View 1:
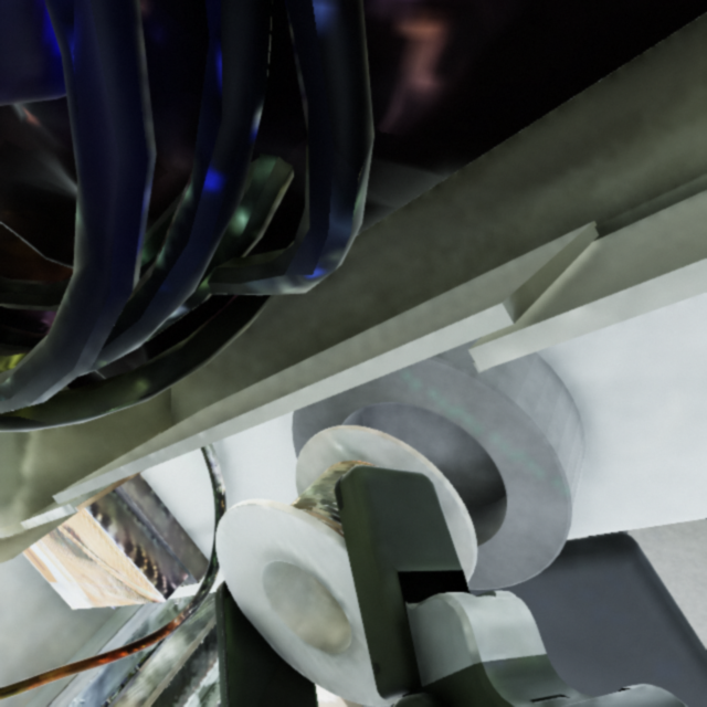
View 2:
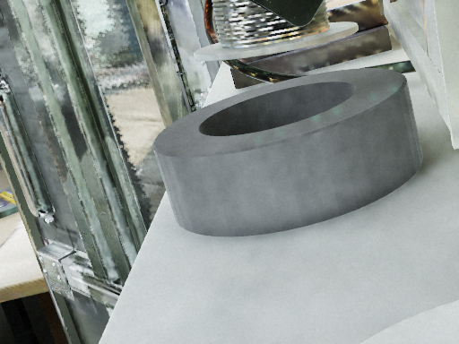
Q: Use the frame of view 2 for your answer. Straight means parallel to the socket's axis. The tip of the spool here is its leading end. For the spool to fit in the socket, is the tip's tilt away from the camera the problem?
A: No
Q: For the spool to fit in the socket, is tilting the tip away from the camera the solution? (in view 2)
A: Yes
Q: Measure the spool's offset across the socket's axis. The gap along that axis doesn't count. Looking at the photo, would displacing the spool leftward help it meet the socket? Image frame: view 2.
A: Yes
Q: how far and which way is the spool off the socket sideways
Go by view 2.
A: 4.9 mm right
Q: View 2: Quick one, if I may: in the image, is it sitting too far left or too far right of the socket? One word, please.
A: right
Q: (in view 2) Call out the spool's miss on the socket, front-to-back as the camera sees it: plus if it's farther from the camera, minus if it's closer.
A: -2.8 mm
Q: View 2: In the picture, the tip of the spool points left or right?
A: left
